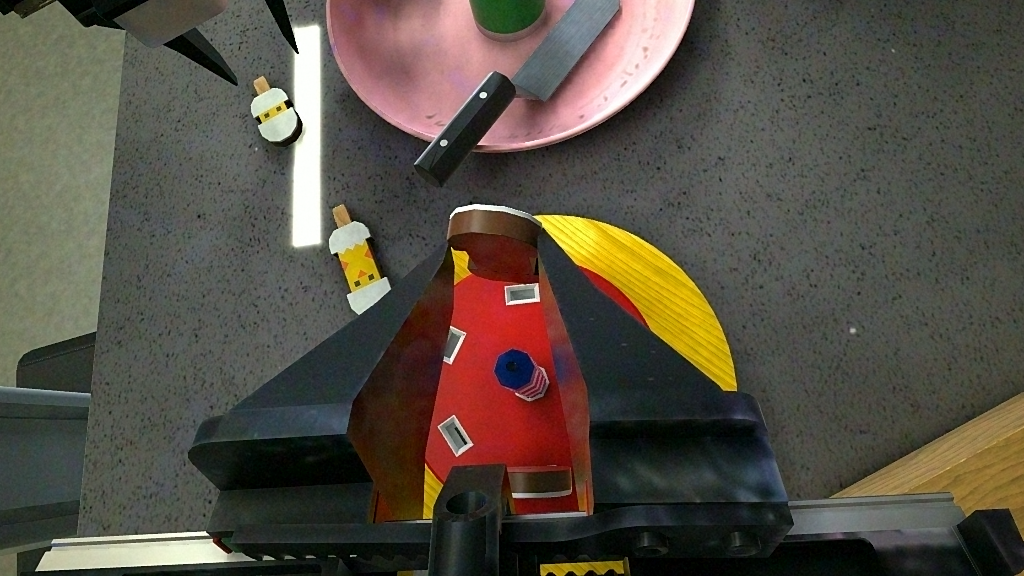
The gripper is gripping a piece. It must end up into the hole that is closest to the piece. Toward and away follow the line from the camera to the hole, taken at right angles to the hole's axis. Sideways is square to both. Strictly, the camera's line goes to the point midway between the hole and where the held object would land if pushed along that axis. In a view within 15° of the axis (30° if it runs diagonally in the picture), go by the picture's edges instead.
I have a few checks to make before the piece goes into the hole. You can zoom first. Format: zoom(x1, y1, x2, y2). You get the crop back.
zoom(480, 220, 580, 320)
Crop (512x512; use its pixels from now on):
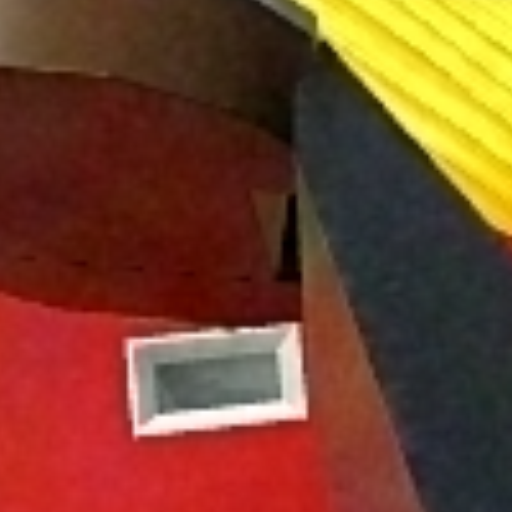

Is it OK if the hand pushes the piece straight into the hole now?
Not yet. Twist the piece 12° anticlockwise, as seen from its top. Then guide it straight in.

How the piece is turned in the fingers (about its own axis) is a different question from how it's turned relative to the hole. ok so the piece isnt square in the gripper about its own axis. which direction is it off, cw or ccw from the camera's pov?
cw

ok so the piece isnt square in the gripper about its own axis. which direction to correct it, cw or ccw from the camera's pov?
ccw

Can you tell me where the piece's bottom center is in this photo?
[187, 317]

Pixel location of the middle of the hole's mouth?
[215, 378]

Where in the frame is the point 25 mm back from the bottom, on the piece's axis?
[147, 229]

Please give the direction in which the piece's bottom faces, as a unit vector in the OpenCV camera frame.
[0.11, 0.22, 0.97]

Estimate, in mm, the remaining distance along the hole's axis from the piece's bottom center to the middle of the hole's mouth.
18 mm

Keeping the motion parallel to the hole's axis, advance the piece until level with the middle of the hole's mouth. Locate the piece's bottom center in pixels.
[213, 374]

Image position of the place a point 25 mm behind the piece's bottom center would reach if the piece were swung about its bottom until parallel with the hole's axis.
[143, 219]
